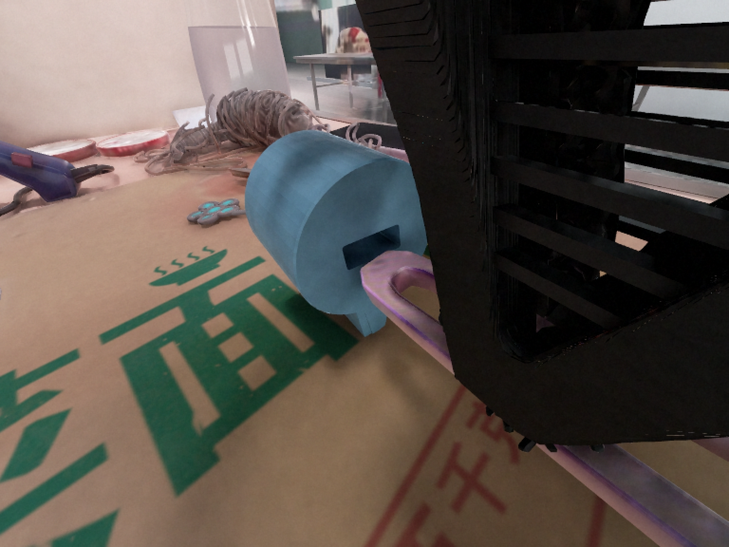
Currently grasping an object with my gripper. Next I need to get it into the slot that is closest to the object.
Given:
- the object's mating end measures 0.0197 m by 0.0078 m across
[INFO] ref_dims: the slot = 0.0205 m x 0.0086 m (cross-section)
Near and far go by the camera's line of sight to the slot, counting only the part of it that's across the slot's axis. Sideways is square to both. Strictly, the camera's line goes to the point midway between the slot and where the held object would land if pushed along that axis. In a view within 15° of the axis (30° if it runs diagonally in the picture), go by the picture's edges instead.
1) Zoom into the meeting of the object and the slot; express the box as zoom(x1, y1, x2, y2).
zoom(280, 160, 470, 350)
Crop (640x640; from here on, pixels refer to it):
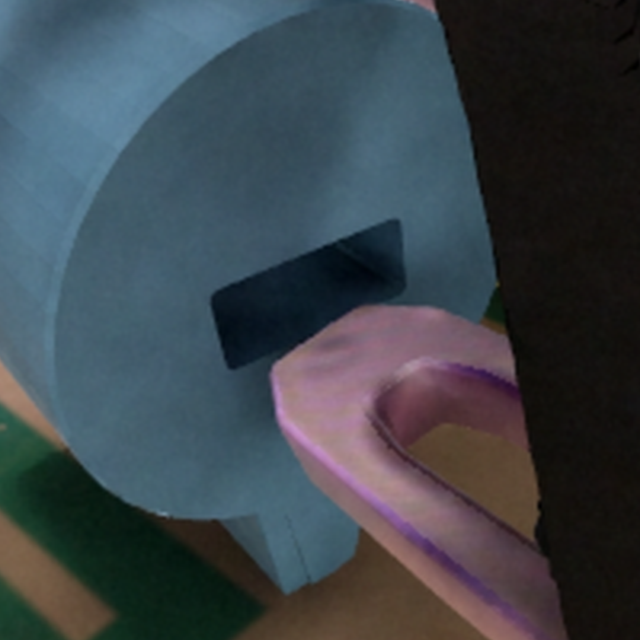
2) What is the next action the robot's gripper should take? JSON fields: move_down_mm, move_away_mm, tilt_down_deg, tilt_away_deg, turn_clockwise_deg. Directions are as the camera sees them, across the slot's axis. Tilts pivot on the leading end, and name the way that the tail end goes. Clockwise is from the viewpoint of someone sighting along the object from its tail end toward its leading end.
{"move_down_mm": -4.2, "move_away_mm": -2.6, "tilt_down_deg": 5, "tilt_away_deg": 4, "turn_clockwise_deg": 11}
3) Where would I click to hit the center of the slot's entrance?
[315, 292]
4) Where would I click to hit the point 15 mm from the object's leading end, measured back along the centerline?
[451, 441]
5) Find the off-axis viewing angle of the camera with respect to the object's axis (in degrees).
47
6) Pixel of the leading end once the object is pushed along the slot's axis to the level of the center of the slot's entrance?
[301, 343]
